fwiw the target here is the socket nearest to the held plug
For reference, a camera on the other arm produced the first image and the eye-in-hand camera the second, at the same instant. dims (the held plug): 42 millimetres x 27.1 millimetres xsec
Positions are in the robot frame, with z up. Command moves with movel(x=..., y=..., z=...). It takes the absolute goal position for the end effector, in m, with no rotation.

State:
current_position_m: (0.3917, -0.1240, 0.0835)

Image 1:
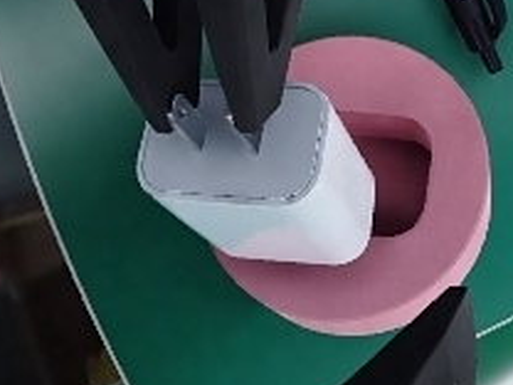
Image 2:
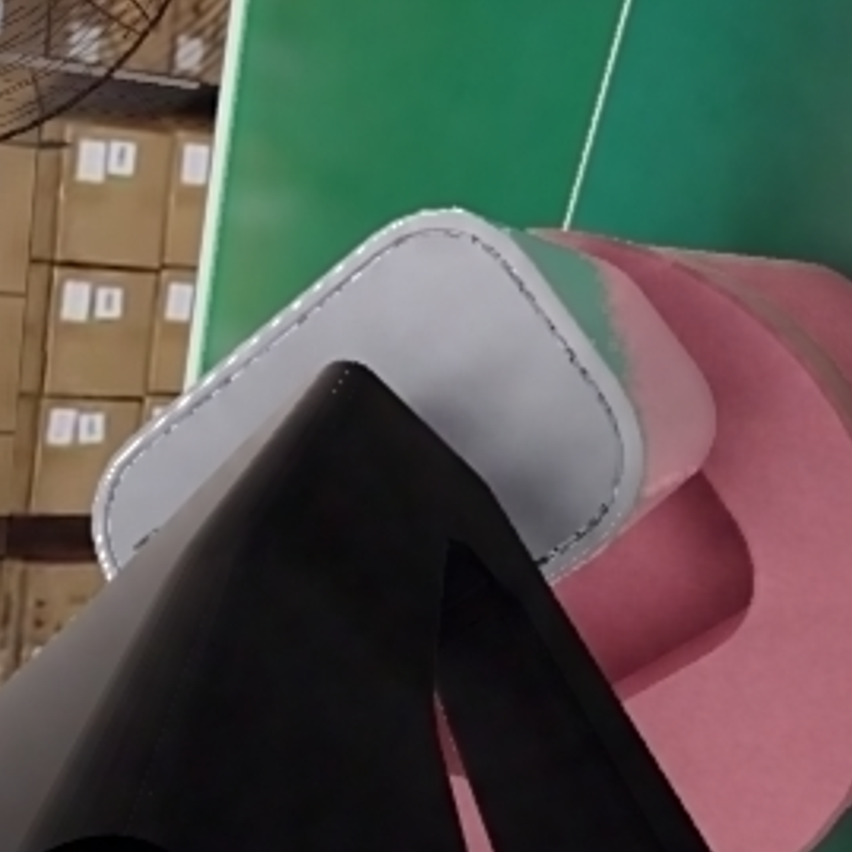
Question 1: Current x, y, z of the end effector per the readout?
(0.3917, -0.1240, 0.0835)
